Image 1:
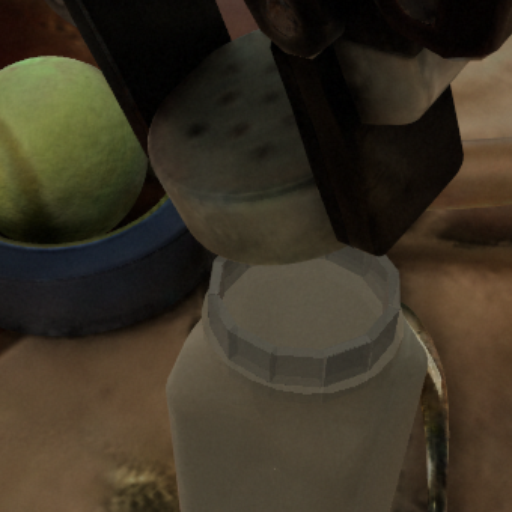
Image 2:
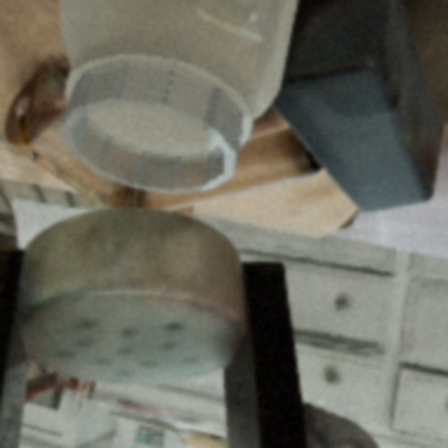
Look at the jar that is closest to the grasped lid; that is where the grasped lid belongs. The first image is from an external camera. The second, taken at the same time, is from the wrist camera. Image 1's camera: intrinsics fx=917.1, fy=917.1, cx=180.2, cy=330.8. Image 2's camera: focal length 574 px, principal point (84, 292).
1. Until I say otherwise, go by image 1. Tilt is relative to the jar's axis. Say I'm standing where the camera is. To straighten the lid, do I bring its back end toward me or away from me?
Away
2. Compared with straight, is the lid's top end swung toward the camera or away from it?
The top end is swung toward the camera.
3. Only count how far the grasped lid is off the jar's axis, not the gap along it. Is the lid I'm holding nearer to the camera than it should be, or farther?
It's farther than it should be.
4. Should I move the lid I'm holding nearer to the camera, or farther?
I should move it nearer.
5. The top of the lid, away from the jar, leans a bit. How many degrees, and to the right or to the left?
19° to the left
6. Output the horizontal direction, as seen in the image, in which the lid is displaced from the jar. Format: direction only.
left
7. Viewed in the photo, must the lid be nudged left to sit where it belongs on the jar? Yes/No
No
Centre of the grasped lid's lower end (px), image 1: (299, 173)
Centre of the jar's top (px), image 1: (304, 283)
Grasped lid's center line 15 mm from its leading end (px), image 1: (270, 104)
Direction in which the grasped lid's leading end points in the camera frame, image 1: [0.39, 0.57, 0.73]
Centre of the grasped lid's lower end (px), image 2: (128, 271)
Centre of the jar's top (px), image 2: (146, 153)
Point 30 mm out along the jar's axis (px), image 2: (110, 295)
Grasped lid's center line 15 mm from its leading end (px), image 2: (127, 343)
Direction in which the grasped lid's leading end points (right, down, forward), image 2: [0.06, -0.86, 0.50]
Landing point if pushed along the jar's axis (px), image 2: (158, 154)
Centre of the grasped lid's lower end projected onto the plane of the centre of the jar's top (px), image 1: (293, 278)
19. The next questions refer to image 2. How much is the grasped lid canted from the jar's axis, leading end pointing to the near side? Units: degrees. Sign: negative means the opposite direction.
-17
